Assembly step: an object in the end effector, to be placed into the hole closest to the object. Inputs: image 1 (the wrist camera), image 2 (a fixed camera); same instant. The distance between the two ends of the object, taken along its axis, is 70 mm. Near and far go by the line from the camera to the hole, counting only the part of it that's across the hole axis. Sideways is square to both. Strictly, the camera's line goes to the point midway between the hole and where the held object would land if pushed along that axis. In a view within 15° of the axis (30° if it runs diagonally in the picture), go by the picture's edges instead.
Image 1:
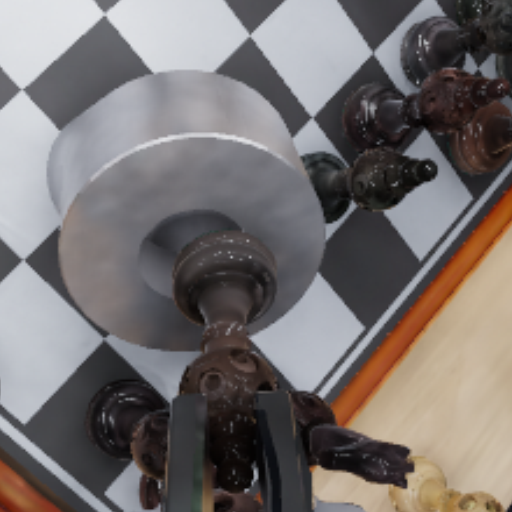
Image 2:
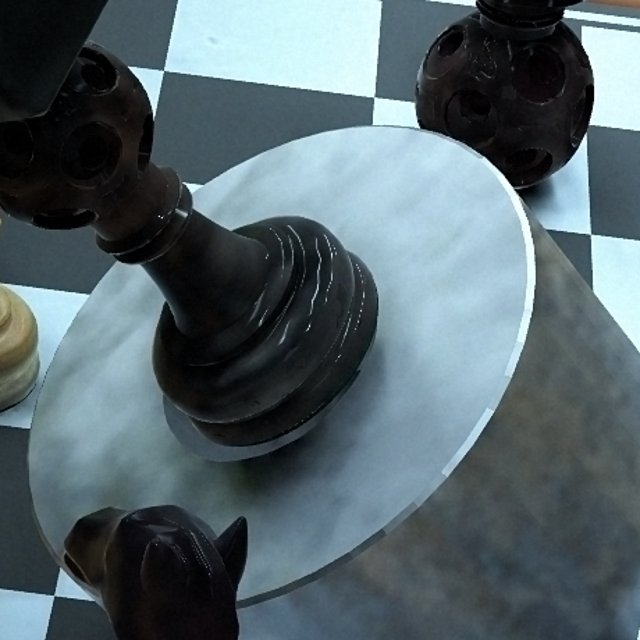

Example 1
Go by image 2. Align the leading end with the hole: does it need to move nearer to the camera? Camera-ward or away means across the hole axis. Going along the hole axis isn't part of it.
No

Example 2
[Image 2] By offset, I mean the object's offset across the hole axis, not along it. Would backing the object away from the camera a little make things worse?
No

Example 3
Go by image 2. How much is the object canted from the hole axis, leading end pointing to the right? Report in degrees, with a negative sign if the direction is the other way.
3.1

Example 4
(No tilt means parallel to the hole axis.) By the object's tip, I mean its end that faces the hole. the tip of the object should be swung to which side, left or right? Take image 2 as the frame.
left

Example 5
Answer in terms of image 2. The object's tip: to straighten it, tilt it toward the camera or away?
Away, by 5.1°.

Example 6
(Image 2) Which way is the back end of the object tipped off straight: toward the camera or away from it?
The back end is tipped away from the camera.
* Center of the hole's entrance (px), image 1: (194, 257)
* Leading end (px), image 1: (224, 271)
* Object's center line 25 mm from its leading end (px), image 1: (228, 334)
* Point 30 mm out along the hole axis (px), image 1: (207, 330)
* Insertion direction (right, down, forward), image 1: [-0.11, -0.67, 0.74]
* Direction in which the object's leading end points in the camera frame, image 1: [-0.01, -0.68, 0.73]
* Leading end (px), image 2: (285, 351)
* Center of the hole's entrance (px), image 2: (269, 355)
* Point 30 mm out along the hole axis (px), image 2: (141, 213)
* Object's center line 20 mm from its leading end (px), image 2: (187, 255)
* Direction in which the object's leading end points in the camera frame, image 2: [0.59, 0.61, 0.54]
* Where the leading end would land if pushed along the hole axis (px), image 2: (307, 375)
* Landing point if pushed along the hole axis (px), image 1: (221, 259)
